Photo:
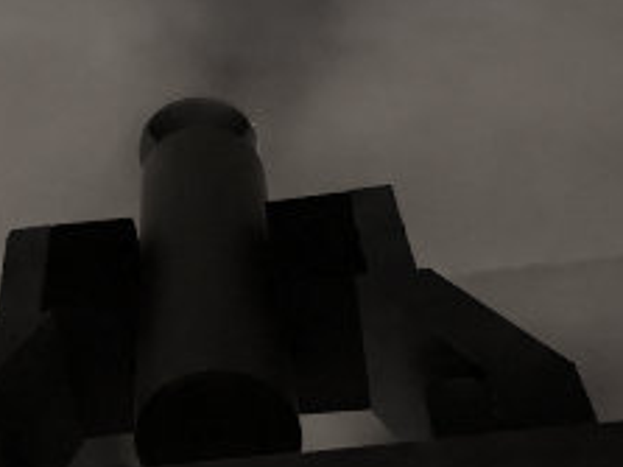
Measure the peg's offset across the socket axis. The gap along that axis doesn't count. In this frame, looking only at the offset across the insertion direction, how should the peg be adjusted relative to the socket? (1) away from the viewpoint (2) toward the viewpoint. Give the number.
1
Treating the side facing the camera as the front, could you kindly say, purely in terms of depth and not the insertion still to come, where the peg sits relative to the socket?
In front of it
